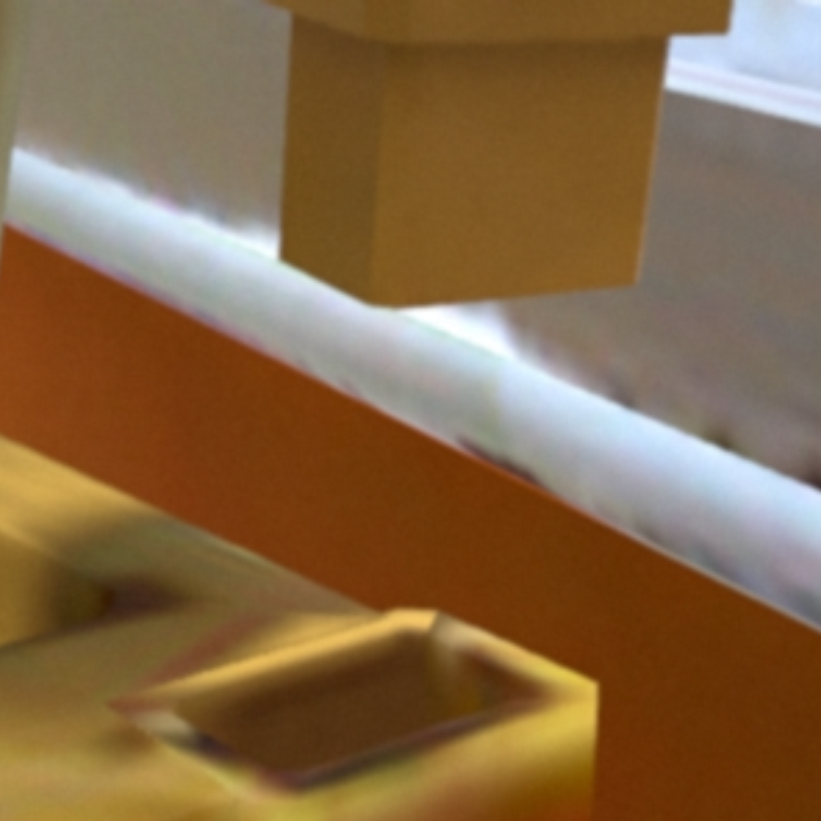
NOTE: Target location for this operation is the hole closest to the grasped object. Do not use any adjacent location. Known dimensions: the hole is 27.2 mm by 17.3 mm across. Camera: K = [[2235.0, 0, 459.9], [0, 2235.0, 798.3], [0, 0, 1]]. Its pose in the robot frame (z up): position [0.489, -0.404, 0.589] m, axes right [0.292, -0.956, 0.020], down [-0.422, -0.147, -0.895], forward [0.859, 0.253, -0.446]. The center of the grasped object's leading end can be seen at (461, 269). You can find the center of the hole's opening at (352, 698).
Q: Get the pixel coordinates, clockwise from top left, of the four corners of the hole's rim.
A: (156, 706), (413, 629), (544, 690), (282, 779)
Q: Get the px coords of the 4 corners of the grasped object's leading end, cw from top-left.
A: (267, 254), (531, 232), (652, 283), (379, 312)
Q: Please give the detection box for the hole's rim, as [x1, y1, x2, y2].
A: [156, 629, 544, 779]
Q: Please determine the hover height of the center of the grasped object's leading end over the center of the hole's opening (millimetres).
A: 33.9 mm
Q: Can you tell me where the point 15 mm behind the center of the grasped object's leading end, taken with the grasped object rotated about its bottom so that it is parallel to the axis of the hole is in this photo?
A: (465, 71)
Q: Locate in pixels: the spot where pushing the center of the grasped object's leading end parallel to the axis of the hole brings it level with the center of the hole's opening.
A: (453, 666)
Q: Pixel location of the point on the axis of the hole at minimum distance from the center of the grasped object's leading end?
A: (352, 289)
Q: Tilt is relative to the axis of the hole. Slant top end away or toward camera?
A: away
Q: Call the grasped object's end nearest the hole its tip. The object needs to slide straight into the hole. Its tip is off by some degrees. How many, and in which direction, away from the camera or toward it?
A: 2 degrees, away from the camera.
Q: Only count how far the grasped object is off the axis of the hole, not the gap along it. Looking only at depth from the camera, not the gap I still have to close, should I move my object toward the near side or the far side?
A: Toward the near side.
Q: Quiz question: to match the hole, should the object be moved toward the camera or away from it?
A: Toward it
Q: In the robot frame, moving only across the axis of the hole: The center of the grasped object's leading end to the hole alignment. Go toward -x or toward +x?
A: -x
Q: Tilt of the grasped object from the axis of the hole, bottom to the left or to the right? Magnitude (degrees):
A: Left, 4°
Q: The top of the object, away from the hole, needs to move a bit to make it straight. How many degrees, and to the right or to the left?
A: 4° to the left
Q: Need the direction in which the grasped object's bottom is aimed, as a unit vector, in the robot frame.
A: [0.01, 0.08, -1.00]
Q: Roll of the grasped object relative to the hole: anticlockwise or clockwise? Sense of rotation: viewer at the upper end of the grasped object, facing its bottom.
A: Clockwise
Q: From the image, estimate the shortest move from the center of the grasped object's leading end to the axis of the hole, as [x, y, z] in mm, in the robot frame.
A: [-9.3, 5.8, 0.0]
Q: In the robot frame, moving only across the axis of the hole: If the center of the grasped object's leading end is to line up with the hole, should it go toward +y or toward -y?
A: +y
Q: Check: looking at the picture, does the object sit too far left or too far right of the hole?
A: Too far right
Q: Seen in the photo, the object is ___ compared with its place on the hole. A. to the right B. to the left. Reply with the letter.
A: A
